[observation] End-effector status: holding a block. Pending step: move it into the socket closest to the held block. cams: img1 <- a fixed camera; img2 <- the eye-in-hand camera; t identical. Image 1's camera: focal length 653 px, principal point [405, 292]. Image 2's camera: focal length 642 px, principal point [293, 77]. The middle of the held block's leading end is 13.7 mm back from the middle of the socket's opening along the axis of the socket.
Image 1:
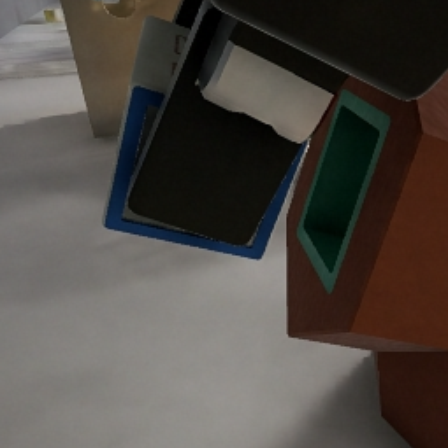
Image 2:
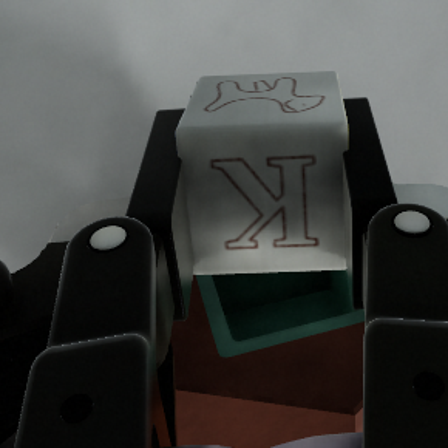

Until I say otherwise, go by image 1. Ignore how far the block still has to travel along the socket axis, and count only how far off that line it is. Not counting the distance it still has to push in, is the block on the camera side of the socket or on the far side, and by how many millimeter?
On the camera side, 3.3 mm.

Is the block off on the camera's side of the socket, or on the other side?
the camera's side

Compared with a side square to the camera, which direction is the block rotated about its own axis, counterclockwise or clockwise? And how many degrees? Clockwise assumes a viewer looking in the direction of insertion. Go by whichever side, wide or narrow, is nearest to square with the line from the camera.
28.9° clockwise

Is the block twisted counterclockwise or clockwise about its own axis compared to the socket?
Clockwise
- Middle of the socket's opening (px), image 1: [336, 184]
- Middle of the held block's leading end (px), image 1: [280, 162]
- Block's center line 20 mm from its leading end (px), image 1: [180, 134]
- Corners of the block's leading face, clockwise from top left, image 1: [298, 64], [313, 136], [262, 264], [256, 181]
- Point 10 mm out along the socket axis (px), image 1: [292, 172]
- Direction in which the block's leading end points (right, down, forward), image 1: [0.89, 0.18, 0.43]
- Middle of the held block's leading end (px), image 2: [273, 231]
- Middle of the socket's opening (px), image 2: [287, 278]
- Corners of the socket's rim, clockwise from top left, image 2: [204, 254], [328, 227], [381, 304], [233, 343]
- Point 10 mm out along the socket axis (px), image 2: [284, 238]
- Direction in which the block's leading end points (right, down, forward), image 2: [0.04, 0.95, 0.32]
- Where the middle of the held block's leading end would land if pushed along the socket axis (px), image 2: [276, 286]
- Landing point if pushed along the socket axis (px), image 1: [342, 180]
